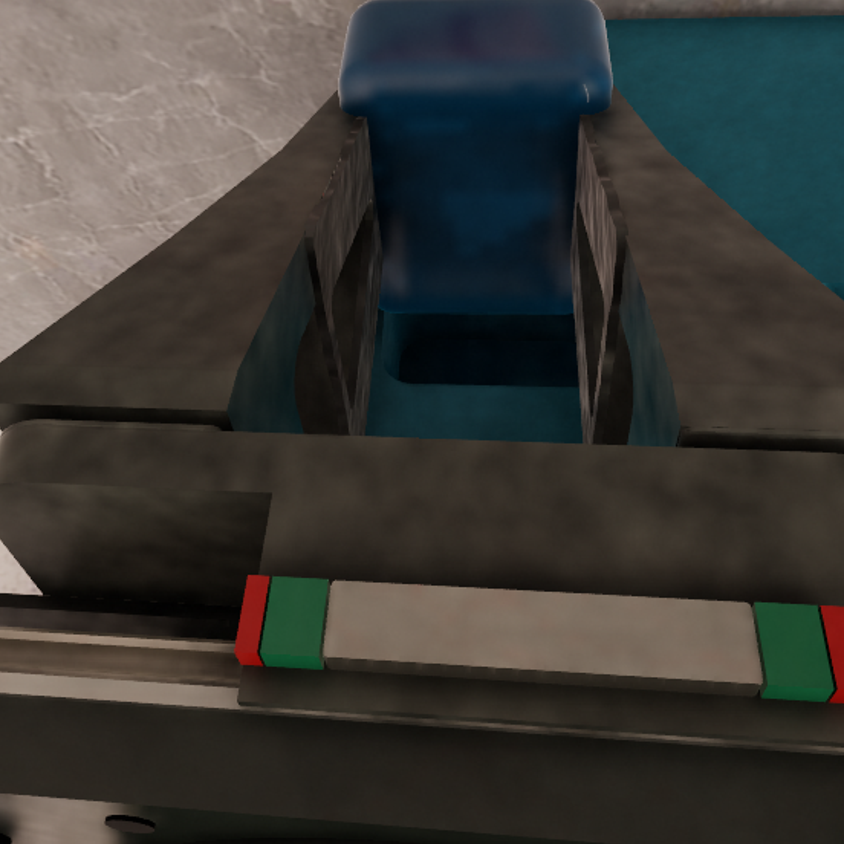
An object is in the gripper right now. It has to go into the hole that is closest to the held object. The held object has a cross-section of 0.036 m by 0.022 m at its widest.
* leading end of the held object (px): x=478, y=274
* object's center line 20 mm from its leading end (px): x=476, y=188
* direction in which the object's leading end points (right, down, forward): [0.08, 0.72, 0.69]
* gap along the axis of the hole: 5.7 mm
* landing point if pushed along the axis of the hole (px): x=479, y=291

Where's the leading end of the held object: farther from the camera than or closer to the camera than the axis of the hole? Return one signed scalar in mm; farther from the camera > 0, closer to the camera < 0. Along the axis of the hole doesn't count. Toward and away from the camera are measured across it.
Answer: 5.7

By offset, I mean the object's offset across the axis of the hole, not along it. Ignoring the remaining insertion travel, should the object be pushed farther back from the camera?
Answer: No.

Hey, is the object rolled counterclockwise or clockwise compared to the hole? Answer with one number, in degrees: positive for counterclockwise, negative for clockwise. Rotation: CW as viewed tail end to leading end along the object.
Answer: 0

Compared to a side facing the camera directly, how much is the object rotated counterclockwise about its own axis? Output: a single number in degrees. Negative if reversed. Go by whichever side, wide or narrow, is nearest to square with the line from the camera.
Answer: -1

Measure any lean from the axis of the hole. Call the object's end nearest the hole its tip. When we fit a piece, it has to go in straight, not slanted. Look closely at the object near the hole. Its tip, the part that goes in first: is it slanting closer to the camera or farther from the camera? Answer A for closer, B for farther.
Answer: A

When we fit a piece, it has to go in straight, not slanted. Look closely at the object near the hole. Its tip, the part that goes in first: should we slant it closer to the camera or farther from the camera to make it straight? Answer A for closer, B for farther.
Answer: B
